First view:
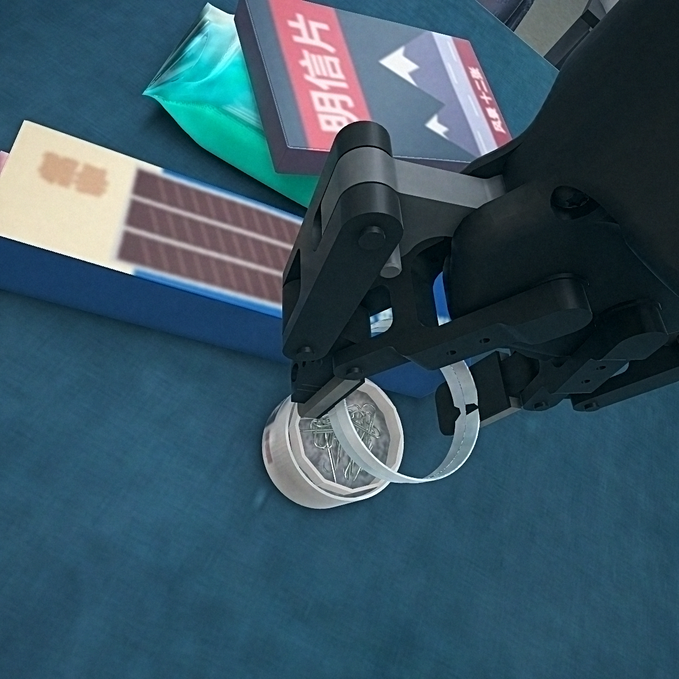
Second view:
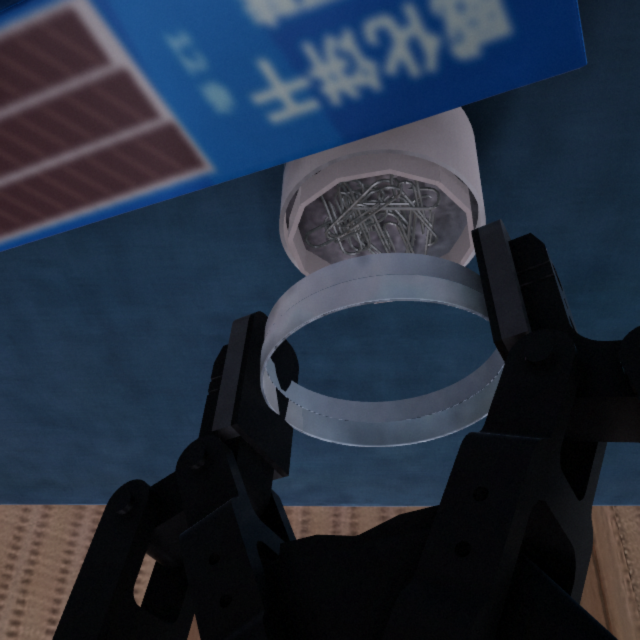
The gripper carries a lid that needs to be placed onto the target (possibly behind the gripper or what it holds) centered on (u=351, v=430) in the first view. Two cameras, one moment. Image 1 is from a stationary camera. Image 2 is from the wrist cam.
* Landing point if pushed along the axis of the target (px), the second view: (381, 235)
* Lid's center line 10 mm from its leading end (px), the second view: (387, 370)

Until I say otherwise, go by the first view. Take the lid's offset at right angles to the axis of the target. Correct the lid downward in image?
Yes

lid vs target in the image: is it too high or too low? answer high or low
high
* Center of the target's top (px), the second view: (381, 243)
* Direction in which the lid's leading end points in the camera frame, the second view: [-0.03, -0.77, 0.63]

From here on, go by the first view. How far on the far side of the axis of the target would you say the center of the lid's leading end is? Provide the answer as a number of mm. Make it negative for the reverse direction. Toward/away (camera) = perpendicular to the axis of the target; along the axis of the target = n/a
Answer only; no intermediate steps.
2.4

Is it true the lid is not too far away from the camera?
No
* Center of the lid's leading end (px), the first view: (394, 403)

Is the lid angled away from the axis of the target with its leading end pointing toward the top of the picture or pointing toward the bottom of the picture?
Up

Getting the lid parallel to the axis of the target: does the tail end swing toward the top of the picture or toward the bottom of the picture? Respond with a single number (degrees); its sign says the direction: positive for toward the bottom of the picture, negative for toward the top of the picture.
-2.8
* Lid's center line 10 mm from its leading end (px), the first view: (410, 397)
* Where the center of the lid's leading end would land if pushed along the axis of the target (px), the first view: (354, 424)
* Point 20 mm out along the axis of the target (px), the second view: (383, 299)

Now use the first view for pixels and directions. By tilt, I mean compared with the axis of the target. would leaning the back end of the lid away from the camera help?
no

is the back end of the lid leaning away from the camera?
yes
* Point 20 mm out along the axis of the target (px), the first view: (374, 419)
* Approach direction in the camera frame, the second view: [0.03, -0.78, 0.63]
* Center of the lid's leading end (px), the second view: (384, 336)
